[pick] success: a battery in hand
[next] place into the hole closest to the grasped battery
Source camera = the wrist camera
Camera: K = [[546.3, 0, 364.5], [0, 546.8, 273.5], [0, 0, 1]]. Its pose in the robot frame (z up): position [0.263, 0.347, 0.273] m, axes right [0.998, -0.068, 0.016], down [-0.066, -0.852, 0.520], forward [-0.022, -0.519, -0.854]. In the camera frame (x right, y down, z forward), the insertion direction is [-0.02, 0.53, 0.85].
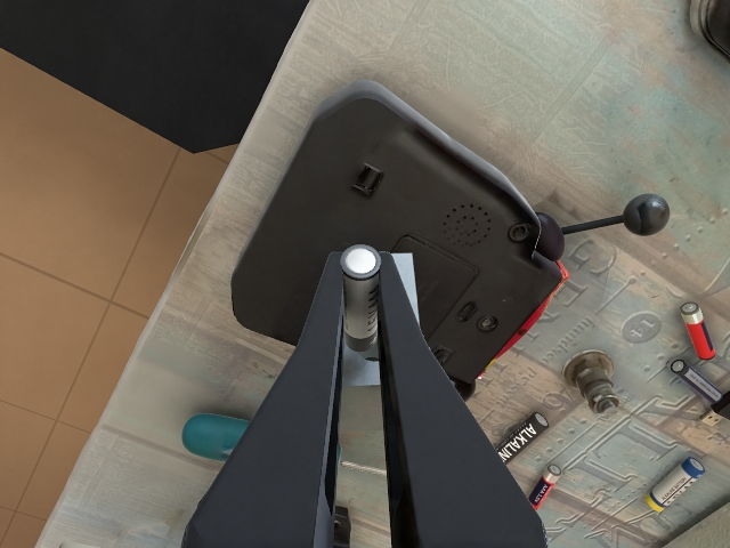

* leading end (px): (360, 339)
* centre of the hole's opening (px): (374, 343)
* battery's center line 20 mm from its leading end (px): (360, 308)
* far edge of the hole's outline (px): (375, 326)
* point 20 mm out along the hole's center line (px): (376, 315)
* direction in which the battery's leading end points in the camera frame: [-0.01, 0.54, 0.84]
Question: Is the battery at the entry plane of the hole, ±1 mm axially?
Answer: no
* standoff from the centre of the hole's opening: 0.0100 m
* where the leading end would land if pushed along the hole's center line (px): (359, 352)
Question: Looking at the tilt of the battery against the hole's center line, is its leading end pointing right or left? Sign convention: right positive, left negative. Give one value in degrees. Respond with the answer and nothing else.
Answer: 0.6
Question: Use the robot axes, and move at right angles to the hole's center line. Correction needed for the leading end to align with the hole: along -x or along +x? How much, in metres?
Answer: 0.0049 m +x
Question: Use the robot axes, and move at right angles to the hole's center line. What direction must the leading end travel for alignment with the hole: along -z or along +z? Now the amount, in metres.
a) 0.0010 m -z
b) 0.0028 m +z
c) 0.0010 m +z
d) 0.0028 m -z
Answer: d
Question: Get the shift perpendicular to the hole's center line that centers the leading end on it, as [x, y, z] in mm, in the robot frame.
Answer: [4.9, 1.0, -2.8]
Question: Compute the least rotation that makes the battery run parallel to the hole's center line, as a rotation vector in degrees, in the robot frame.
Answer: [1, 0, -1]
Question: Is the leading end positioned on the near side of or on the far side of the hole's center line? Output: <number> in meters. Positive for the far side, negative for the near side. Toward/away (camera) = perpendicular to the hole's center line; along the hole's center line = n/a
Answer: -0.0034
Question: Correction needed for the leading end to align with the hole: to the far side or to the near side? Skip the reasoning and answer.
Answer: far side
